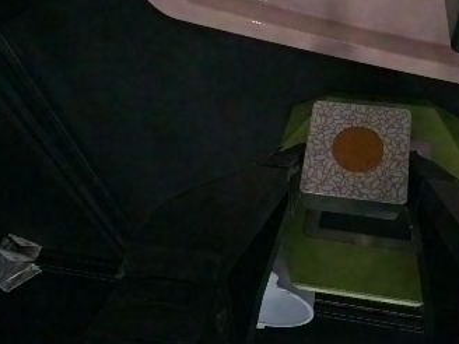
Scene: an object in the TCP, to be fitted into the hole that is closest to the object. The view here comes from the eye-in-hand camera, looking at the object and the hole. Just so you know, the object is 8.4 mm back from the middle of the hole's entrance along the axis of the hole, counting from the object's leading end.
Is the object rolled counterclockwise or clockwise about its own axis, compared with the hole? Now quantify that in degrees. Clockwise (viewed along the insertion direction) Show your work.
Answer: Across its leading end, its midline runs from [310, 165] to [399, 175]
Matched to the hole, that would run from [310, 164] to [399, 177]
So it's rolled about 2° counterclockwise
Answer: 2° counterclockwise
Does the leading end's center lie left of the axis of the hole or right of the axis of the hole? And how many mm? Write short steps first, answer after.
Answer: Leading end at [354, 170], hole at [369, 186]
Gap along the axis ≈ 8.4 mm
Pushed straight in, it lands at [354, 178]
Its miss has a component of 15.1 px left
Scale that way ≈ 2.34 px/mm
Offset = 15.1 / 2.34 = 6.5 mm
Answer: 6.5 mm left
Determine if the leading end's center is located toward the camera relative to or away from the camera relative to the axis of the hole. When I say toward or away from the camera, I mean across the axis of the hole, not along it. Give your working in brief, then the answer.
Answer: Leading end at [354, 170], hole at [369, 186]
Gap along the axis ≈ 8.4 mm
Pushed straight in, it lands at [354, 178]
Its miss has a component of 8.1 px away from the camera
Scale that way ≈ 2.18 px/mm
Offset = 8.1 / 2.18 = 3.7 mm
Answer: Away
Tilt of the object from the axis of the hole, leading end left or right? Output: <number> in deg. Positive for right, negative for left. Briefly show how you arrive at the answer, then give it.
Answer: Leading end at [354, 170]
20 mm back along its center line: [357, 149]
If it were straight, that would be at [354, 148]
The difference has a component of 3.4 px right
At about 2.79 px/mm, that's 3.4 / 2.79 = 1.2 mm
Its rear end leans asin(1.2 / 20) = 3° that way, so its leading end points left
Answer: -3
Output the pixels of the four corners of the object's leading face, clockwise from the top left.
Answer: [316, 125], [401, 135], [397, 220], [303, 209]
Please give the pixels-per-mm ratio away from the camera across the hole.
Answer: 2.2
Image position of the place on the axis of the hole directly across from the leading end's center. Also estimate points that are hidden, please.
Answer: [370, 179]
